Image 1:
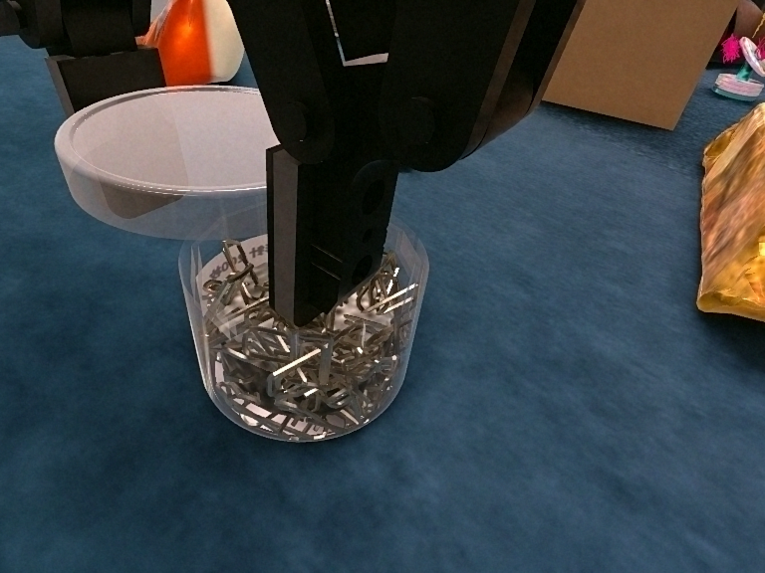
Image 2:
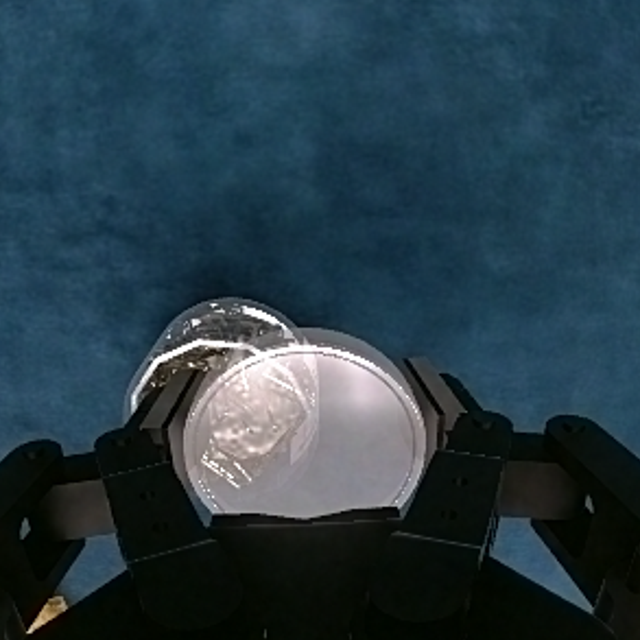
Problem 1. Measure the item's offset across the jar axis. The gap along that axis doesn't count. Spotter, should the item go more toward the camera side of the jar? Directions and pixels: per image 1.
Yes
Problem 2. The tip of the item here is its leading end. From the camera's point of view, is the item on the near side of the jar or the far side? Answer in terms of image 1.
The far side.
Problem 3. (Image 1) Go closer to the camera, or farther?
Closer.
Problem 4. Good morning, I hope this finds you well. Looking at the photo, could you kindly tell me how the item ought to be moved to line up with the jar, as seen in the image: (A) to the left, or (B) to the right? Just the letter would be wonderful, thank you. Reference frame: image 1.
B
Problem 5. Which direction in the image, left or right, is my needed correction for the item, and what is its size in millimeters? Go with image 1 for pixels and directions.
Right, 18 mm
